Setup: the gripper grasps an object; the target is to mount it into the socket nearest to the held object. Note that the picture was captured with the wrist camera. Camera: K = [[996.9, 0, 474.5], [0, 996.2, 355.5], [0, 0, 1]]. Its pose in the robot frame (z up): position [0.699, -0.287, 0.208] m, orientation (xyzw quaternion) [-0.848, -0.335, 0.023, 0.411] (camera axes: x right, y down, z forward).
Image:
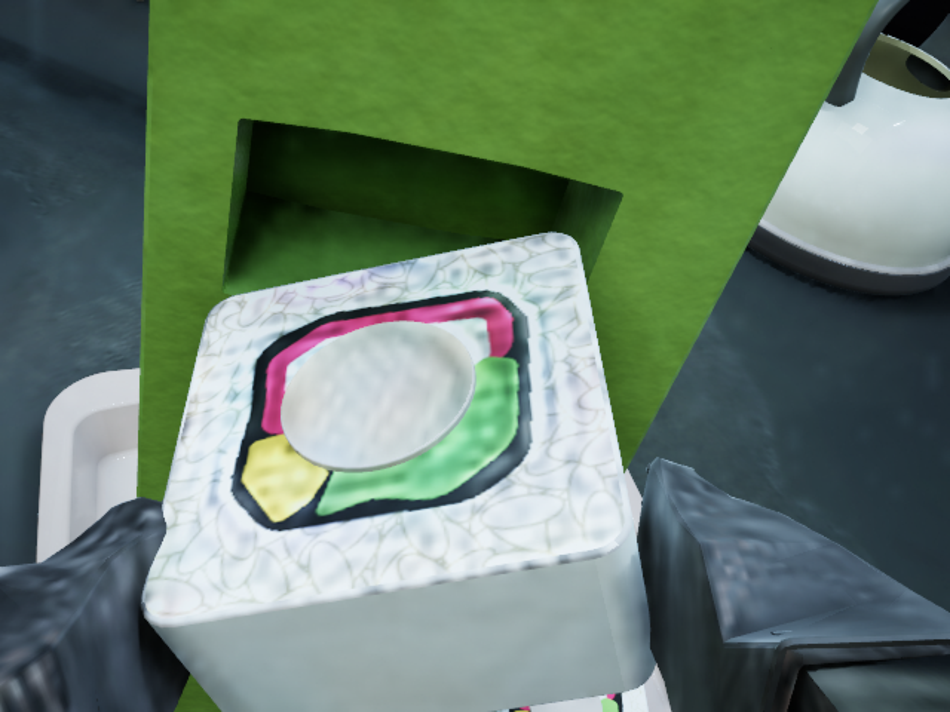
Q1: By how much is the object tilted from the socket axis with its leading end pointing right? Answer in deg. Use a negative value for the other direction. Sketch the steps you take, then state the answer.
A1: Leading end at (413, 336)
30 mm back along its center line: (413, 579)
If it were straight, that would be at (409, 579)
The difference has a component of 3.5 px right
At about 12.13 px/mm, that's 3.5 / 12.13 = 0.3 mm
Its back end leans asin(0.3 / 30) = 1° that way, so its leading end points left
Answer: -1
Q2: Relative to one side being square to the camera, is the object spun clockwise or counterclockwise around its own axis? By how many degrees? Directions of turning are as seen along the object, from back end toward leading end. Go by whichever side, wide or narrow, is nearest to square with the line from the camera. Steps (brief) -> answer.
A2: Across its leading end, its midline runs from (249, 367) to (584, 303)
Square to the camera, that would run from (238, 335) to (584, 336)
So it's rolled about 15° counterclockwise
Answer: 15° counterclockwise
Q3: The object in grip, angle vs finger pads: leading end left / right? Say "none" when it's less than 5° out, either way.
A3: none
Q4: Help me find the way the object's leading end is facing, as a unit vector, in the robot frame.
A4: [-0.64, 0.77, -0.01]
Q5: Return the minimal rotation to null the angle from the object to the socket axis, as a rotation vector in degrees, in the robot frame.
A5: [0, 0, -1]
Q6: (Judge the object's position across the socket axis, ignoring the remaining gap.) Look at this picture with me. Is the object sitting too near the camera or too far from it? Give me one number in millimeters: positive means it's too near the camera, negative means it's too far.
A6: -4.6 mm
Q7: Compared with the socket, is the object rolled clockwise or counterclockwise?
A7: Counterclockwise
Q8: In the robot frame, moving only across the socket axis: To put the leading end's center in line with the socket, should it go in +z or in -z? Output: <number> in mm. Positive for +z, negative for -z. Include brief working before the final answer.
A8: Move right ≈ 0.1 mm, along [0.76, 0.62, 0.18]
Move away from the camera ≈ -4.6 mm, along [0.14, 0.12, -0.98]
z: 0.1 × 0.18 + -4.6 × -0.98 = 4.5 mm
Answer: +4.5
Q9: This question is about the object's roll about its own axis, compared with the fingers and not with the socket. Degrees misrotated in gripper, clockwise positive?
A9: -11°
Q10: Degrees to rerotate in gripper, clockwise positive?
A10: +11°
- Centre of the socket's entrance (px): (416, 244)
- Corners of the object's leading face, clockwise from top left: (213, 297), (569, 225), (596, 371), (281, 429)
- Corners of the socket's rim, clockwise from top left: (239, 110), (627, 186), (558, 351), (221, 297)
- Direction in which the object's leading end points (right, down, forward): [-0.04, -0.68, 0.73]
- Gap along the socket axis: 9.7 mm
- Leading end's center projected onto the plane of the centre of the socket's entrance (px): (414, 277)
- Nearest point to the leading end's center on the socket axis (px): (415, 302)
